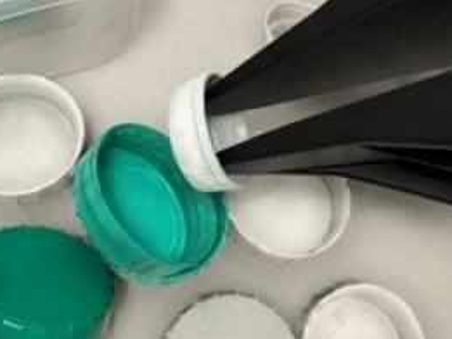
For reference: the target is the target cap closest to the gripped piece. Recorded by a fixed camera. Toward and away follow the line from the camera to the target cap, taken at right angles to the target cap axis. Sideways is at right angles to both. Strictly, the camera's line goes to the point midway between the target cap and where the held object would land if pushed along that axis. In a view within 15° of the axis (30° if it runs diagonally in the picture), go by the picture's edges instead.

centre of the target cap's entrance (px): (160, 191)
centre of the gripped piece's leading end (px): (190, 139)
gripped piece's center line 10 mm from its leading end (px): (229, 129)
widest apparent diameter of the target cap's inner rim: 152 px
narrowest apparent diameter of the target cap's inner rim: 93 px
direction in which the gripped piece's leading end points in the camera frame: [-0.80, 0.16, 0.57]
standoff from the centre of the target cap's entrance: 16.1 mm
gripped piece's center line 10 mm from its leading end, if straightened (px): (220, 117)
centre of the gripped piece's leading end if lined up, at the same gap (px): (205, 160)
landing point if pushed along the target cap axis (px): (147, 170)
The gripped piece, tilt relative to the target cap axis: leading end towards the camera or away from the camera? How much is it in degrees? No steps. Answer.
towards, 7.5 deg
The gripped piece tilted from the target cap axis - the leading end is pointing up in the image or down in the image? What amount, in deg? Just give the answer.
up, 19.9 deg
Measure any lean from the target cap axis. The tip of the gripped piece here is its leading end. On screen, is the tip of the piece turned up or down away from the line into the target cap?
up
